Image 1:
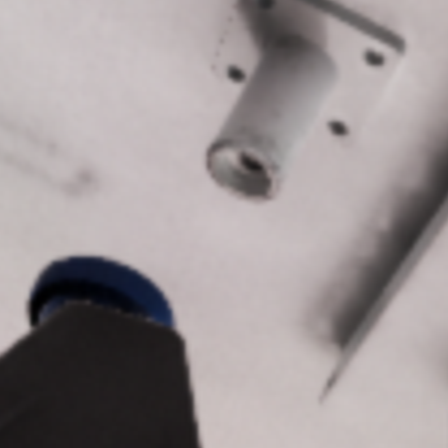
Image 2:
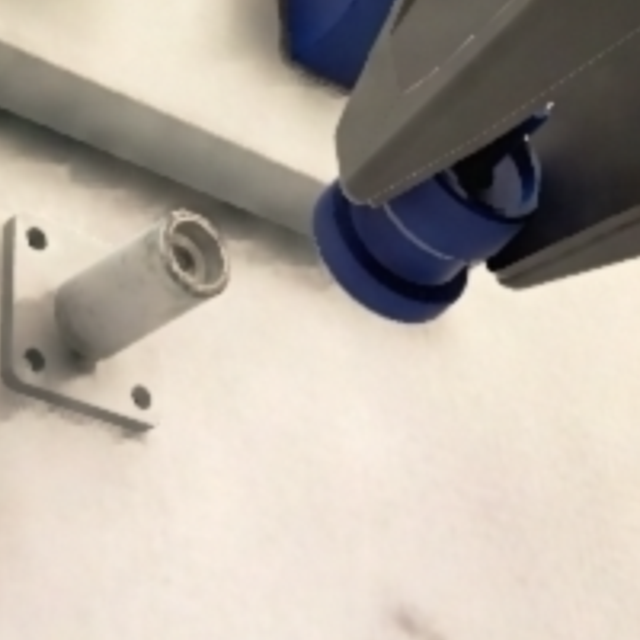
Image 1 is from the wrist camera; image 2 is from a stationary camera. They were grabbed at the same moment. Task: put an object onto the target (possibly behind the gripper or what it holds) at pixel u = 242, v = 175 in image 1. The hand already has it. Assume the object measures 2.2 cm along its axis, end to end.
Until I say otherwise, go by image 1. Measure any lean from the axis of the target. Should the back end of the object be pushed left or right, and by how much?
Left, 7°
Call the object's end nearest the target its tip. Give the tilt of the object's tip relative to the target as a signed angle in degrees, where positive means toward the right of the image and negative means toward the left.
-7°
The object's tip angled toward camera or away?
away
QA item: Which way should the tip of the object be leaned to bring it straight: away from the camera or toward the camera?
The tip should be leaned 10° toward the camera.
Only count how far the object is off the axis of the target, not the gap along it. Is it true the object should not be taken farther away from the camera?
Yes
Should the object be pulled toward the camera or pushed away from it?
pulled
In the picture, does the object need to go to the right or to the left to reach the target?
It needs to go to the right.
